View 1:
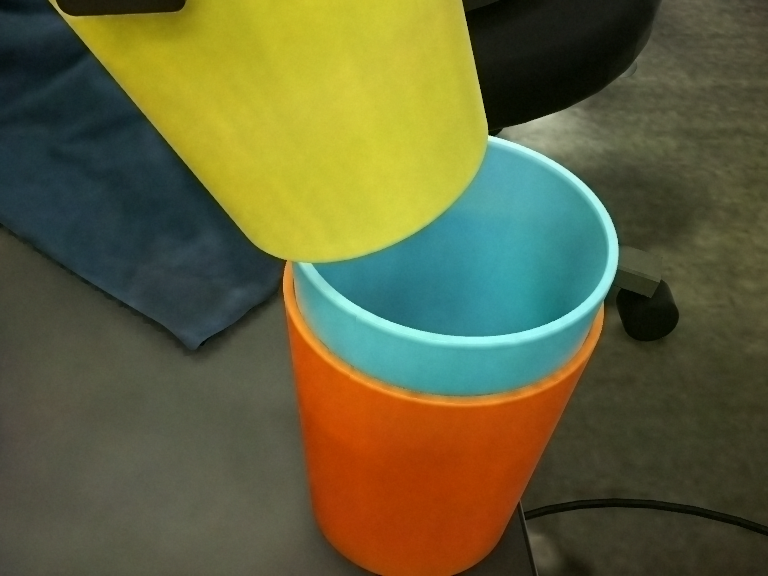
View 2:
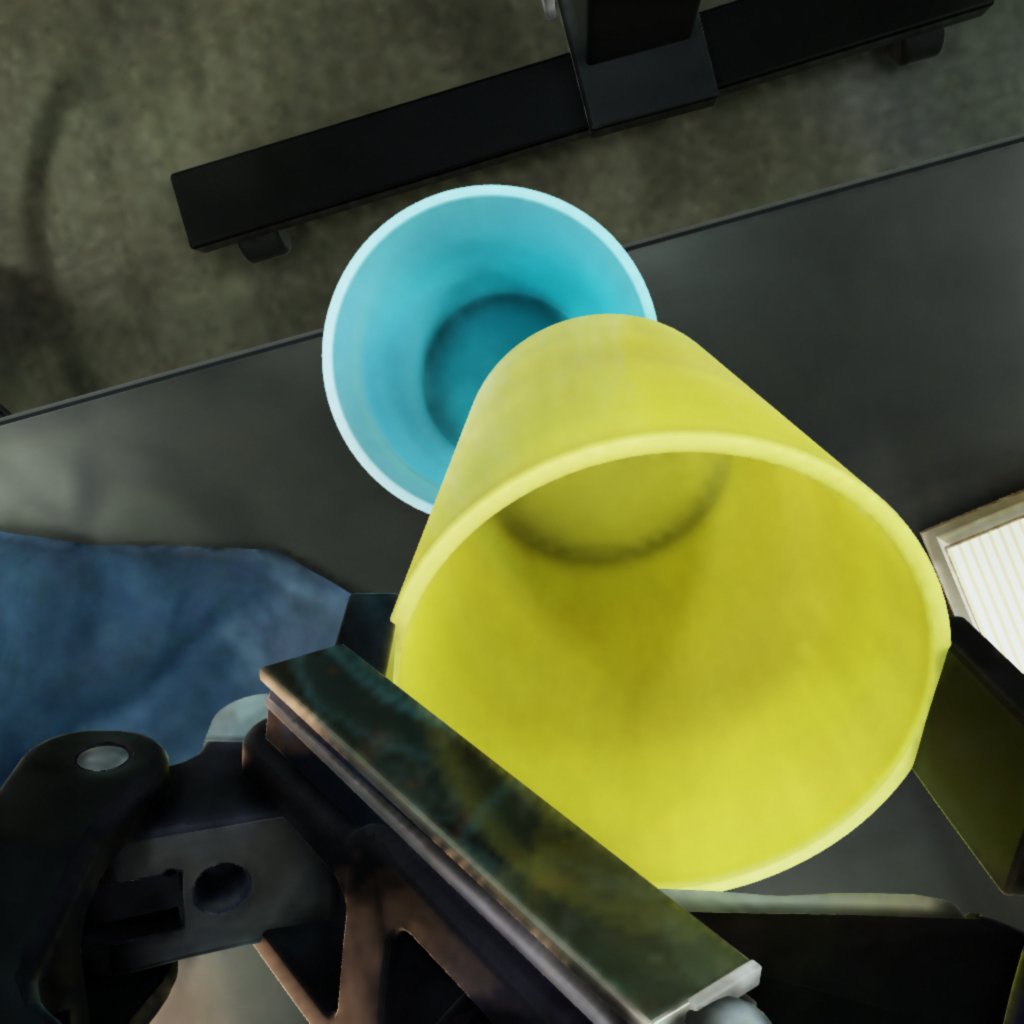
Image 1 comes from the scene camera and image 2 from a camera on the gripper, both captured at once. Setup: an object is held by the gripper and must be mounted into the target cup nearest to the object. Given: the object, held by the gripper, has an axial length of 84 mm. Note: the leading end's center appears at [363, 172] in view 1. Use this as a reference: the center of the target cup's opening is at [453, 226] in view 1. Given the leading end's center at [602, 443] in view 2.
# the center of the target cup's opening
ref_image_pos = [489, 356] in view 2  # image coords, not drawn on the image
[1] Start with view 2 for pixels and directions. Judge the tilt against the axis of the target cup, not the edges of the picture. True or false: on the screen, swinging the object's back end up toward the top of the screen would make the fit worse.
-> False
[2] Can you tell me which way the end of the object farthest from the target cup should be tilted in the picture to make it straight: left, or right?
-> Left
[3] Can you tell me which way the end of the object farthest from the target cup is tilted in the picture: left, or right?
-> Right
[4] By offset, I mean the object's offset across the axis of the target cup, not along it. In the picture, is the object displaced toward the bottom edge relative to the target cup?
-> Yes
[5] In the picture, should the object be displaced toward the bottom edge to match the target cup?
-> No
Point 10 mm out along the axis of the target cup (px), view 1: [459, 193]
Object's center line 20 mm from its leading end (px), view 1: [327, 98]
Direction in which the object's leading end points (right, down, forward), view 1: [0.35, 0.68, 0.64]
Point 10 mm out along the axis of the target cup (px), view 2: [486, 352]
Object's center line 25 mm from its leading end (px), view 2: [616, 500]
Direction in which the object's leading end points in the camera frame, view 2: [-0.03, -0.47, 0.88]
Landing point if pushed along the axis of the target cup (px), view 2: [598, 444]
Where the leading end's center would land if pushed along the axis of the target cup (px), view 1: [352, 281]
